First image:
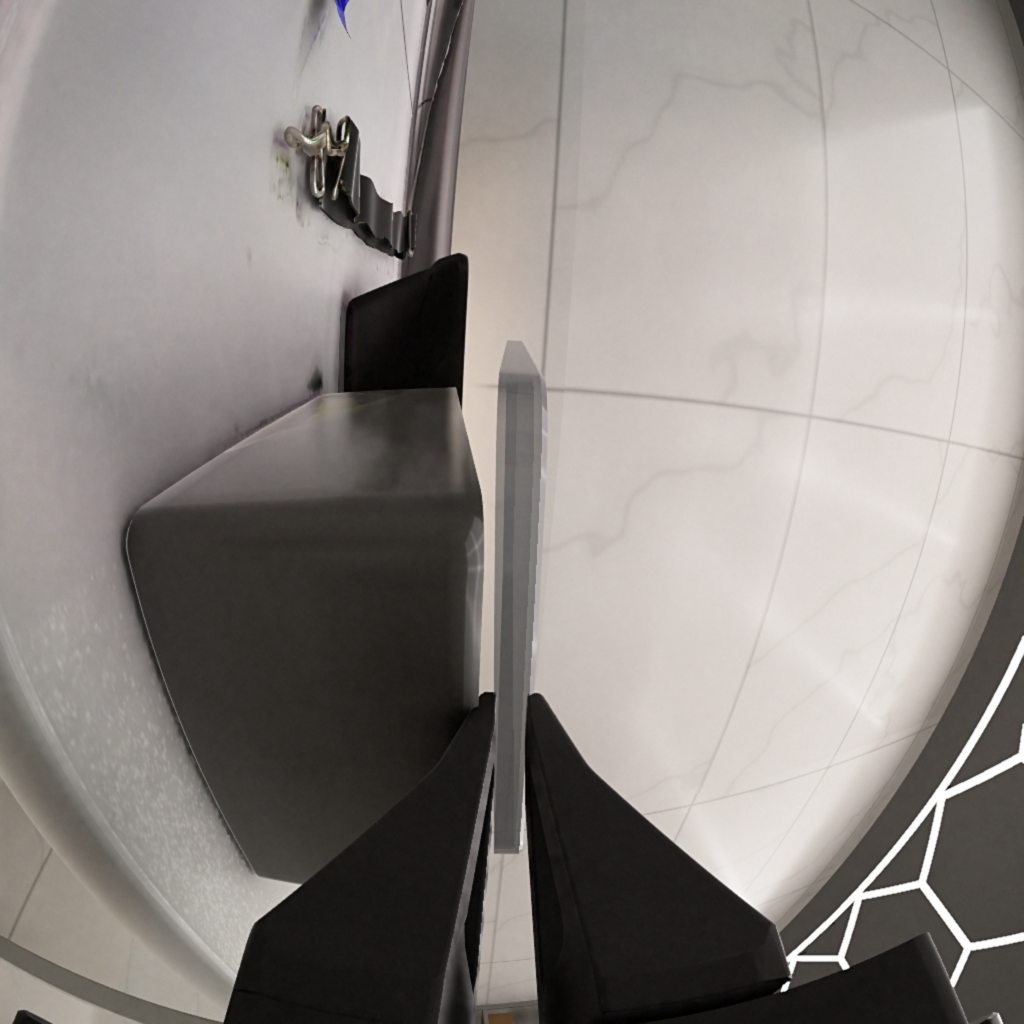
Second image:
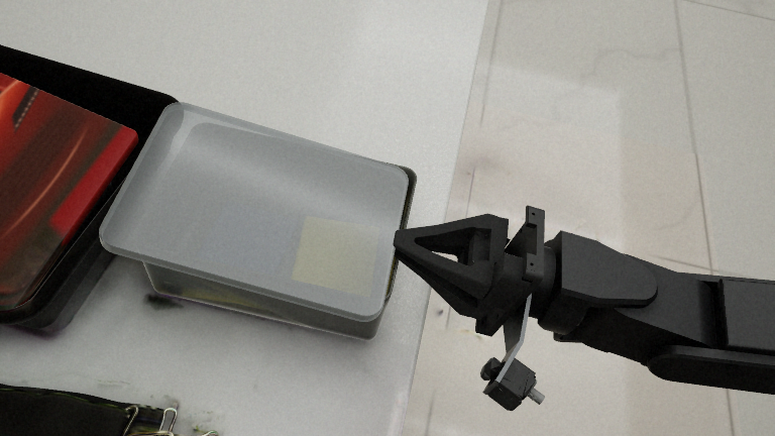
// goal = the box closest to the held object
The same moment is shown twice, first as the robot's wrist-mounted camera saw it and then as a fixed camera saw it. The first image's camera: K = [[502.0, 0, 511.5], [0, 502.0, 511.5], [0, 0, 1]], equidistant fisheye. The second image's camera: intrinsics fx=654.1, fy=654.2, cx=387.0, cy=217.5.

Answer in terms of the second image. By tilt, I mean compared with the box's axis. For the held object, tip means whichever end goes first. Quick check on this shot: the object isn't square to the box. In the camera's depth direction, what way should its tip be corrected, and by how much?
Toward the camera, 5°
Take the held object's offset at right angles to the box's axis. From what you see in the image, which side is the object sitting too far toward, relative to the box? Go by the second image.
The left
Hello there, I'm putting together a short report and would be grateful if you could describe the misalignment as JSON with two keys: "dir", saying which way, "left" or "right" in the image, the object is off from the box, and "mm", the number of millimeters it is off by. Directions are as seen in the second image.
{"dir": "left", "mm": 13}
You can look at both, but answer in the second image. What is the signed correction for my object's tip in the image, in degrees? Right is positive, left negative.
7°
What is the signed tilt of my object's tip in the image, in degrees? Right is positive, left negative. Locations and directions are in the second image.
-7°
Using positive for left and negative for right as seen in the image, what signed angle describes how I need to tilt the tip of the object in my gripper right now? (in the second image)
-7°
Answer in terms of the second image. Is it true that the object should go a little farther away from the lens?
Yes
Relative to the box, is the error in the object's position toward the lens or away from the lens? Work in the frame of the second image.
Toward the lens
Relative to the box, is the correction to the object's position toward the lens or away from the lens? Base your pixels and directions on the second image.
Away from the lens
